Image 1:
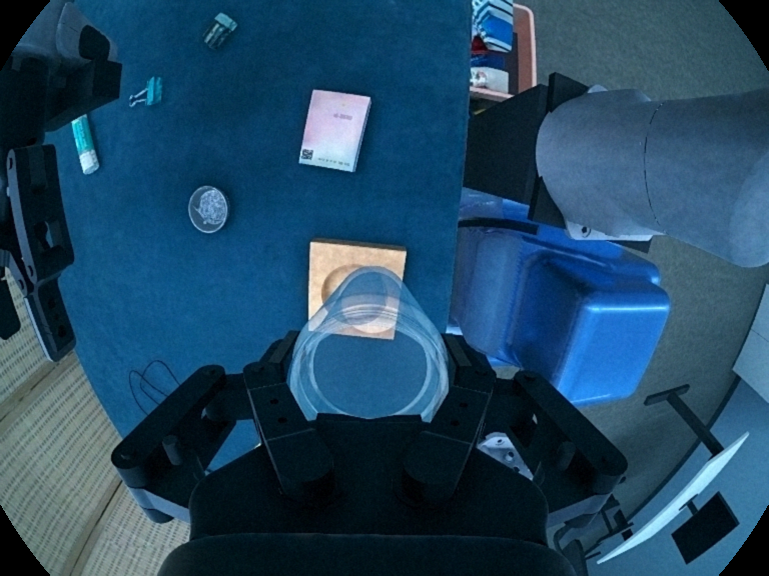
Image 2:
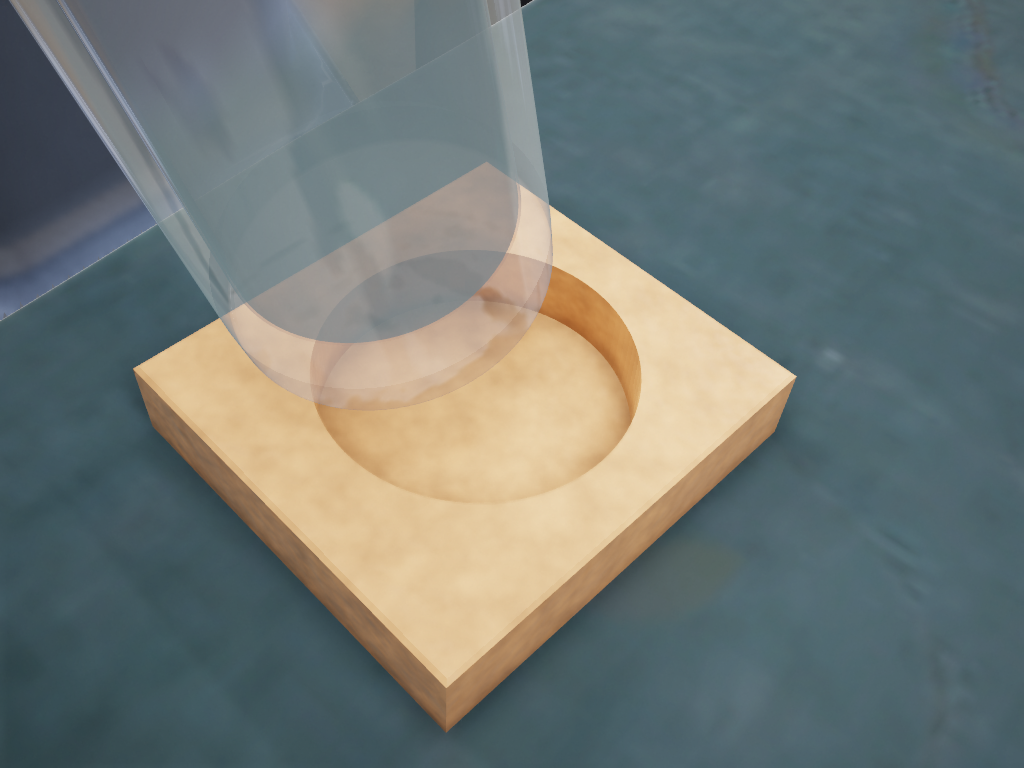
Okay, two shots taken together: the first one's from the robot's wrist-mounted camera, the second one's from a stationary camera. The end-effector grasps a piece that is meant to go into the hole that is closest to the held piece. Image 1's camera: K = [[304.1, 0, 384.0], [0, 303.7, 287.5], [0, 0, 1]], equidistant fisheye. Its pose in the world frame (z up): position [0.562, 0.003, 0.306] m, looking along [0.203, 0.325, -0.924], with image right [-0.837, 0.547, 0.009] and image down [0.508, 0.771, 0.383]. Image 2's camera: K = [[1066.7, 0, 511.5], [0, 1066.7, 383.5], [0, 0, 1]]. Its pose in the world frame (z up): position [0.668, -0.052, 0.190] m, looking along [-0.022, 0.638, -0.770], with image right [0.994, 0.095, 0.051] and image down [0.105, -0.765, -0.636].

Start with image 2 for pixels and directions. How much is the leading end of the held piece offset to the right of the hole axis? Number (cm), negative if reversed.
-1.78
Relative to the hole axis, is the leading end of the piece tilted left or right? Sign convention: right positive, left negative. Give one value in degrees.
10
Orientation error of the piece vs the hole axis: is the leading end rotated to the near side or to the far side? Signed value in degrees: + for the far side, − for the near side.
10
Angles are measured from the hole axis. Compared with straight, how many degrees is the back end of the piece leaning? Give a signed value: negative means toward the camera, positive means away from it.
-10°
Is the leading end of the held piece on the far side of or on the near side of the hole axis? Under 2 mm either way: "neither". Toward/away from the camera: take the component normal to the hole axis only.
Far side
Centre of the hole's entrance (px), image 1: (354, 296)
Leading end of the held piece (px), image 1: (372, 299)
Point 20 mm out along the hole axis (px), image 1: (352, 304)
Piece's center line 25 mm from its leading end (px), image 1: (372, 304)
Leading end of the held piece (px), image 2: (389, 266)
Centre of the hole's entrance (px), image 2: (477, 364)
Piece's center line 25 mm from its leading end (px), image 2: (359, 186)
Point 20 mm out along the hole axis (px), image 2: (479, 297)
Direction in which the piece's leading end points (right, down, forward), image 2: [0.12, 0.49, 0.87]
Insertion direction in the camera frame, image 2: [-0.05, 0.64, 0.77]
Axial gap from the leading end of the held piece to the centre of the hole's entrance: 1.88 cm
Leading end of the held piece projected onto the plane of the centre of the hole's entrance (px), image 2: (392, 329)
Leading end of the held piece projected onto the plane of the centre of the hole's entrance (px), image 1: (373, 292)
